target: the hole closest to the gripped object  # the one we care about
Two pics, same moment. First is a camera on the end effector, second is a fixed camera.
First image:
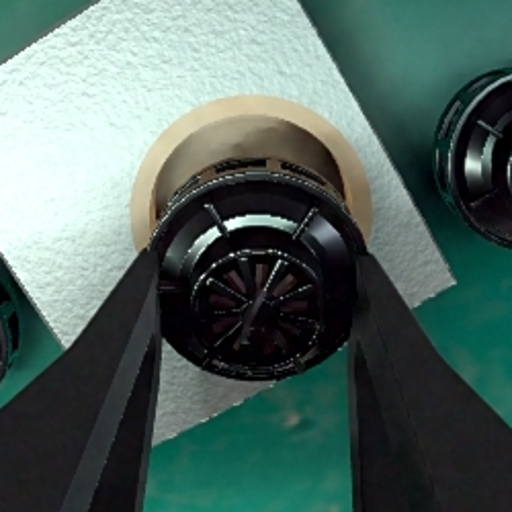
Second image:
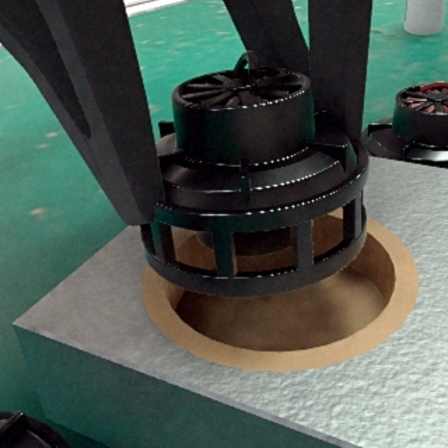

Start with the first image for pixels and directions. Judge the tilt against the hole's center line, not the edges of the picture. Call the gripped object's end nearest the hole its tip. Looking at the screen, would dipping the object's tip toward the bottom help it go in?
Yes

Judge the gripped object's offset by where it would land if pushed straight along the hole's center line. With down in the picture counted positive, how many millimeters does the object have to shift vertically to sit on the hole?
-6.1 mm
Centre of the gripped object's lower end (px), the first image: (255, 254)
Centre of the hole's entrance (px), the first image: (251, 216)
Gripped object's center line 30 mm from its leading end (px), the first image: (258, 323)
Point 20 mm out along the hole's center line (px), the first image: (254, 244)
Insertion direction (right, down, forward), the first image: [0.03, -0.15, 0.99]
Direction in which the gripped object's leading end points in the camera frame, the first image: [0.05, -0.22, 0.97]
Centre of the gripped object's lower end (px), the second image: (254, 232)
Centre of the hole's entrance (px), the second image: (278, 268)
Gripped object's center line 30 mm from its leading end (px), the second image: (238, 59)
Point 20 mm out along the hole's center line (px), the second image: (275, 164)
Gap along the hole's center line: 4.6 mm
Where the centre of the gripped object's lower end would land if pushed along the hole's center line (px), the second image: (255, 253)
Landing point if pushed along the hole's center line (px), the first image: (255, 247)
